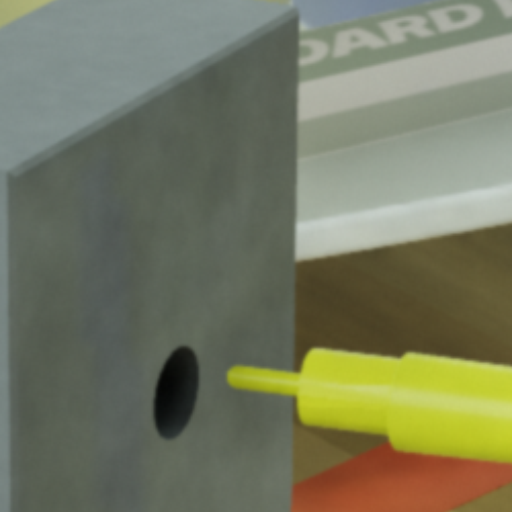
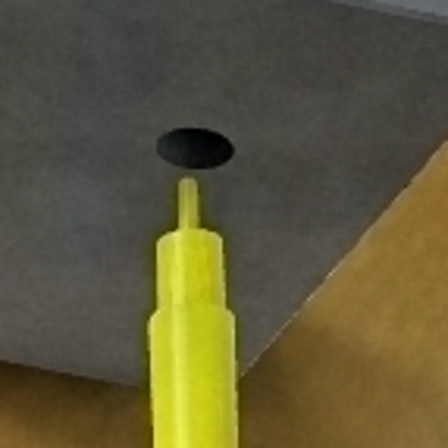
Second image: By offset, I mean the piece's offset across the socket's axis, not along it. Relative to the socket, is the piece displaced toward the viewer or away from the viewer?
Toward the viewer

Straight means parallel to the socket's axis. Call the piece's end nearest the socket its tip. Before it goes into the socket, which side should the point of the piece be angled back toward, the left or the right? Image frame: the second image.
It should be angled back toward the right.

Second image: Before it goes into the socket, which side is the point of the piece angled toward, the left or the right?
It's angled toward the left.

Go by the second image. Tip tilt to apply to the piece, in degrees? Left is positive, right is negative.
-8°
